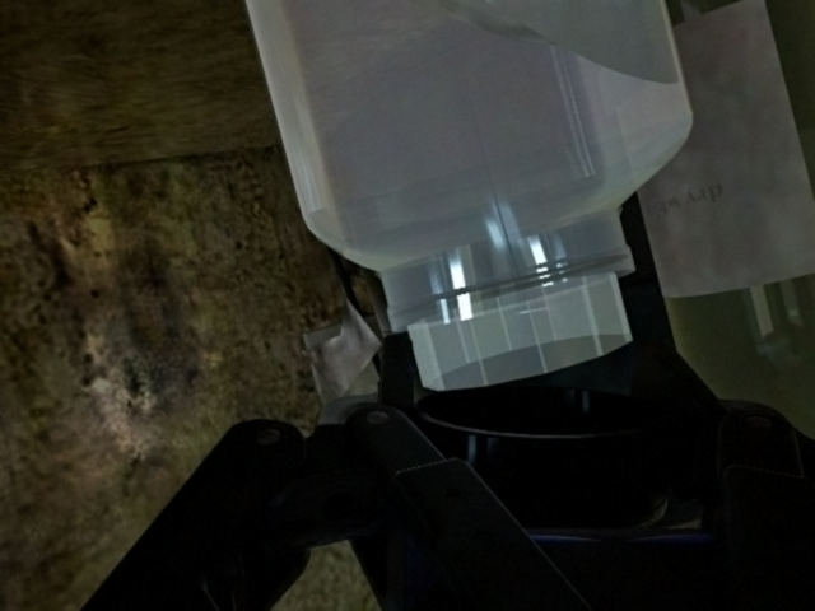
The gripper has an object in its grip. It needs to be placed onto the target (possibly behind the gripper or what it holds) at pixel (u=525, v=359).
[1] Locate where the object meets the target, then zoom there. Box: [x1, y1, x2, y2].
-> [320, 90, 800, 570]
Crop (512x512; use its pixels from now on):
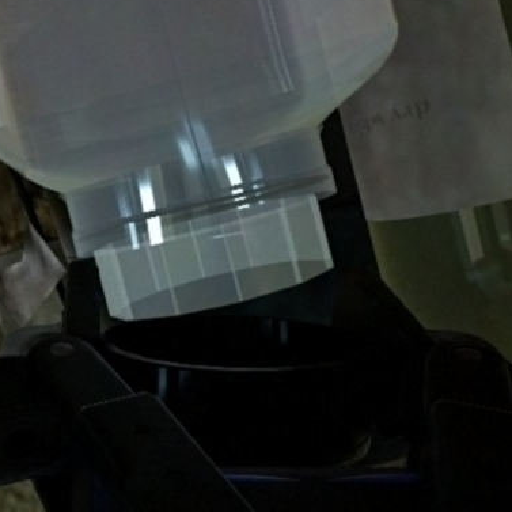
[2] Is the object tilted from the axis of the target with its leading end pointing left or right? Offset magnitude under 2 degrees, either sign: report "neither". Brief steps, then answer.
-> Leading end at x=230, y=337
10 mm back along its center line: x=229, y=385
If it were straight, that would be at x=242, y=384
The difference has a component of 12.1 px left
At about 4.86 px/mm, that's 12.1 / 4.86 = 2.5 mm
Its tail end leans asin(2.5 / 10) = 14° that way, so its leading end points right
Answer: right
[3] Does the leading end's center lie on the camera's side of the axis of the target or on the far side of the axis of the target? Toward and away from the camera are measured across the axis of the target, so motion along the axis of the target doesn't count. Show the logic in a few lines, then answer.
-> Leading end at x=230, y=337, target at x=220, y=287
Gap along the axis ≈ 9.6 mm
Pushed straight on, it lands at x=218, y=293
Its miss has a component of 5.1 px towards the camera
Scale that way ≈ 0.69 px/mm
Offset = 5.1 / 0.69 = 7.4 mm
Answer: camera's side
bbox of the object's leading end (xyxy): [97, 314, 372, 371]
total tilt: 14 degrees
